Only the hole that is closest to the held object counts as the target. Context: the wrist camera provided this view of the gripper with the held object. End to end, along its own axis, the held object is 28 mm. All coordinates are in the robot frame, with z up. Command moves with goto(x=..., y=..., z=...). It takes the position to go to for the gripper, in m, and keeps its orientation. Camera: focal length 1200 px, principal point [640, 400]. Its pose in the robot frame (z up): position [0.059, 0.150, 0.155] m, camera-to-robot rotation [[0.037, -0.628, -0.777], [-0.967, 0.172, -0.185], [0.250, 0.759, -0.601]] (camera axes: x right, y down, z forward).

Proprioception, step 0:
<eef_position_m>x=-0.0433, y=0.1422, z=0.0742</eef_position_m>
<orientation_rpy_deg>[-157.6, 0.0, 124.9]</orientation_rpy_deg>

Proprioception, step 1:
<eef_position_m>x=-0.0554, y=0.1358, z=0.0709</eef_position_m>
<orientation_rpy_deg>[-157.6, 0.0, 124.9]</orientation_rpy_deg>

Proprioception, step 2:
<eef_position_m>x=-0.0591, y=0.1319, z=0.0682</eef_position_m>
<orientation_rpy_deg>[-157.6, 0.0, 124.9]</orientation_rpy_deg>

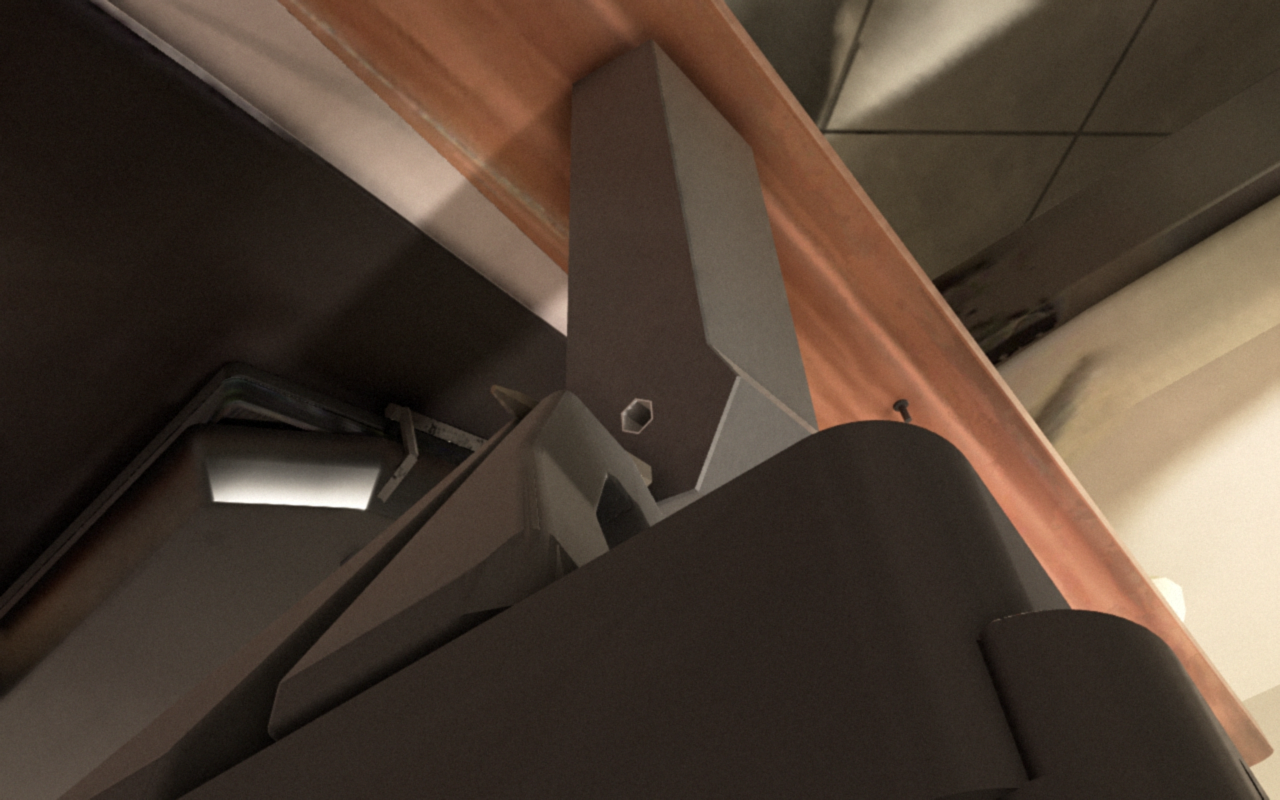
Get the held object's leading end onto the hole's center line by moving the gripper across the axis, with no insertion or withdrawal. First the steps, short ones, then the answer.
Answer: Now at x=-0.0591, y=0.1319, z=0.0682
Move by x=0.0006, y=-0.0008, z=-0.0116
x: -0.0591 + 0.0006 = -0.0585
y: 0.1319 - 0.0008 = 0.1311
z: 0.0682 - 0.0116 = 0.0566
Answer: goto(x=-0.0585, y=0.1311, z=0.0566)
